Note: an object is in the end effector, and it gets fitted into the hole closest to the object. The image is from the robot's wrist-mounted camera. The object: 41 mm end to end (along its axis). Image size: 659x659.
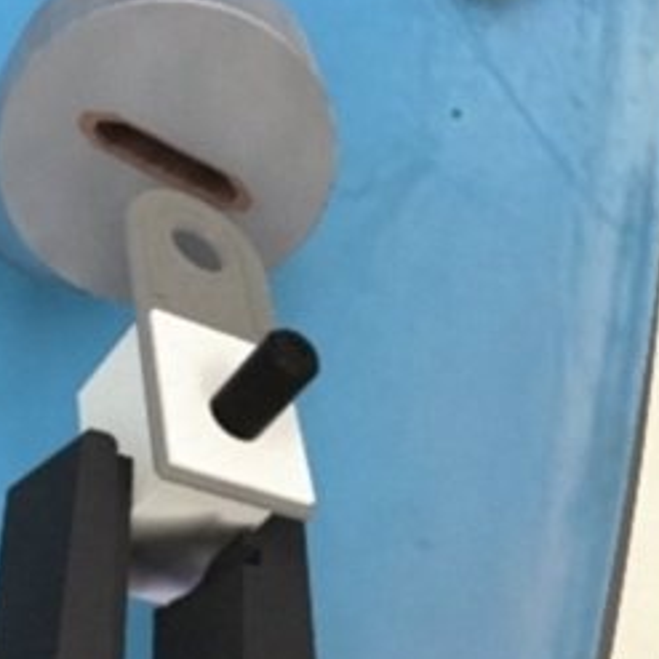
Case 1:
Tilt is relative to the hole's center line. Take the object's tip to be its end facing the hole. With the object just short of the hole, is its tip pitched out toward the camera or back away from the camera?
Out toward the camera
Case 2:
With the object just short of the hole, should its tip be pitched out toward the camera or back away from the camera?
Back away from the camera
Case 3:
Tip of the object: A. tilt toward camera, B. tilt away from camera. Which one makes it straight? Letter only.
B
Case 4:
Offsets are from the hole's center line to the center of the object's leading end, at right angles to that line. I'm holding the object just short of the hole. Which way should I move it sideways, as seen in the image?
Left.
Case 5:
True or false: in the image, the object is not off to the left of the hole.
True
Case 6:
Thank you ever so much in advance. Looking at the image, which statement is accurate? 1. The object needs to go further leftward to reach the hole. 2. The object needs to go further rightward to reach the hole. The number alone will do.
1
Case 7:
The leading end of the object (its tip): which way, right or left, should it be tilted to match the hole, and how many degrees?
Right, 2°
